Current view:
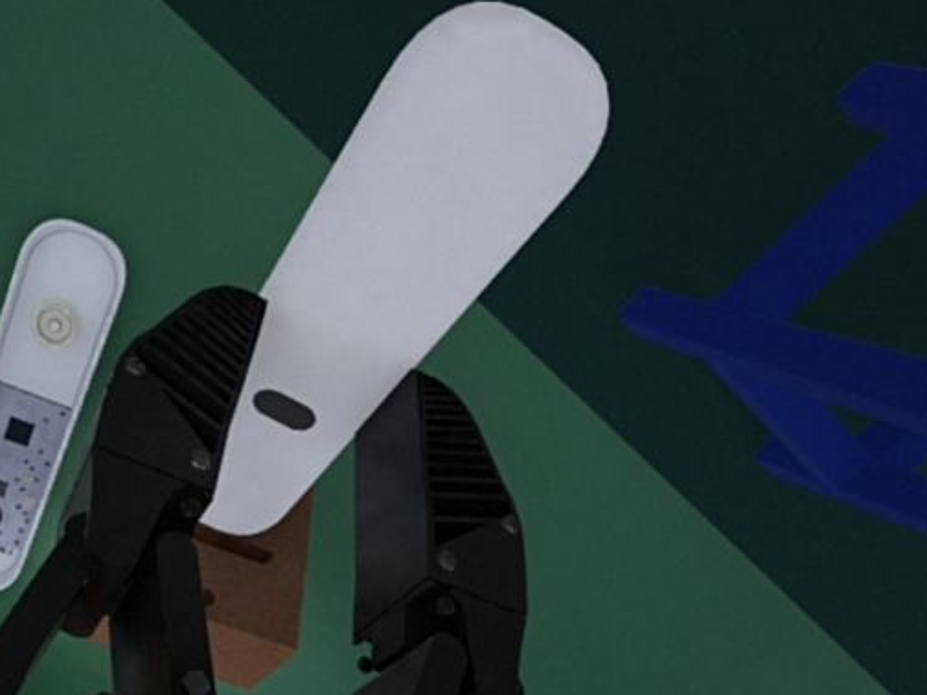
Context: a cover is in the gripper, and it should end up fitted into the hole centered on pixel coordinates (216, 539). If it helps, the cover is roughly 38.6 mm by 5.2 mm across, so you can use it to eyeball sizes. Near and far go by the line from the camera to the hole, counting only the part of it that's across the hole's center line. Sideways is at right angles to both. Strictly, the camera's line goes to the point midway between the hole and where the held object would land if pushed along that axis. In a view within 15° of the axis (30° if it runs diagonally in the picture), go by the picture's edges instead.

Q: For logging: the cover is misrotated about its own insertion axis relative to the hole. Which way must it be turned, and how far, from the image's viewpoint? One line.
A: counterclockwise 6 degrees
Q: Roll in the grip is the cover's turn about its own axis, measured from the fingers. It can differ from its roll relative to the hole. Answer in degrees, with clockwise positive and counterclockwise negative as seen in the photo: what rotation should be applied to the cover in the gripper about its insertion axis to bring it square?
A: -6°
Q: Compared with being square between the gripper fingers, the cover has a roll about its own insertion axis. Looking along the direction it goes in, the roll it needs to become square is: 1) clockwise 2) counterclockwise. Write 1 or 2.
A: 2
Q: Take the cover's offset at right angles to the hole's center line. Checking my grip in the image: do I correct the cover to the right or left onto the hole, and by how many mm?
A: Right, 7.4 mm
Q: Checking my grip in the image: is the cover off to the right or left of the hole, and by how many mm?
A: Left, 7.4 mm
